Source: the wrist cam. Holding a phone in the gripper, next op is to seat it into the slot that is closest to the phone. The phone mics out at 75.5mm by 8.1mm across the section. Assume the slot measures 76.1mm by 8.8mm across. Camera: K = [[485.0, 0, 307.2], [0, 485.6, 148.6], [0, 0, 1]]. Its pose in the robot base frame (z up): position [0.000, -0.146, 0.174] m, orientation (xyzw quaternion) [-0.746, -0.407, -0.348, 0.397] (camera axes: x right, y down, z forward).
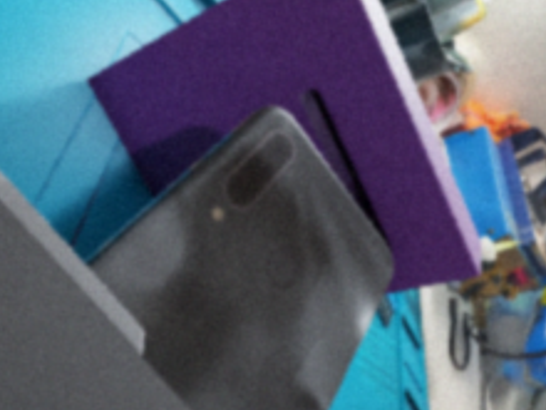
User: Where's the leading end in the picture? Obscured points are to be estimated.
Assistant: (335, 184)
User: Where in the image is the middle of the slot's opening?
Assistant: (347, 176)
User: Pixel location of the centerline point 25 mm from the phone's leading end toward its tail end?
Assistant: (301, 231)
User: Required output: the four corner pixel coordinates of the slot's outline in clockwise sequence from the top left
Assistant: (297, 94), (316, 86), (394, 254), (375, 258)
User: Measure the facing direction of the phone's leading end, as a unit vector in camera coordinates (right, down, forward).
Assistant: [0.47, -0.54, 0.70]
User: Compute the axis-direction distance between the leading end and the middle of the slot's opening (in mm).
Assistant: 23.6
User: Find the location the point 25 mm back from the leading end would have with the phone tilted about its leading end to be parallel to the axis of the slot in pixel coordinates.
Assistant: (312, 218)
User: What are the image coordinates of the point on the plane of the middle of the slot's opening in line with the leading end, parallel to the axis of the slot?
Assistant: (352, 159)
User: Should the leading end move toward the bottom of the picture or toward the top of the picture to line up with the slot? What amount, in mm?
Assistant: 7.9 mm down
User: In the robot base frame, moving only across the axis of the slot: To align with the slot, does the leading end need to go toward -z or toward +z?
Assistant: -z
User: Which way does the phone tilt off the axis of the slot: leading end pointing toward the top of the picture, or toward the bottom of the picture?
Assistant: up
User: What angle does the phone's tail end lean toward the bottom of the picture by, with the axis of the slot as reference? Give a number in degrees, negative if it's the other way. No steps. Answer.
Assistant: +13
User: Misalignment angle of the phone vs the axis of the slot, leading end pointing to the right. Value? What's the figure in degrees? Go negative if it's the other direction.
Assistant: +9
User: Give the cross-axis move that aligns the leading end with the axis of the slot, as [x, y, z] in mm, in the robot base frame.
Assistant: [6.2, 0.0, -5.1]
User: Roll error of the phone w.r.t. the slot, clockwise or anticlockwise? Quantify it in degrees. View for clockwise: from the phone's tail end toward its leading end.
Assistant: 8 degrees anticlockwise
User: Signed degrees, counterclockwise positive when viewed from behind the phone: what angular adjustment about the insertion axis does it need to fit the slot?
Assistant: -8
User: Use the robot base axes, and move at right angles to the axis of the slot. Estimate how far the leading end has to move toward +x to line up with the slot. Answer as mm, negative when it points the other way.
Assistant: +6.2
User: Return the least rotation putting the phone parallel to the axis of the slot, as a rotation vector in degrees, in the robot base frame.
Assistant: [-14, 0, -8]
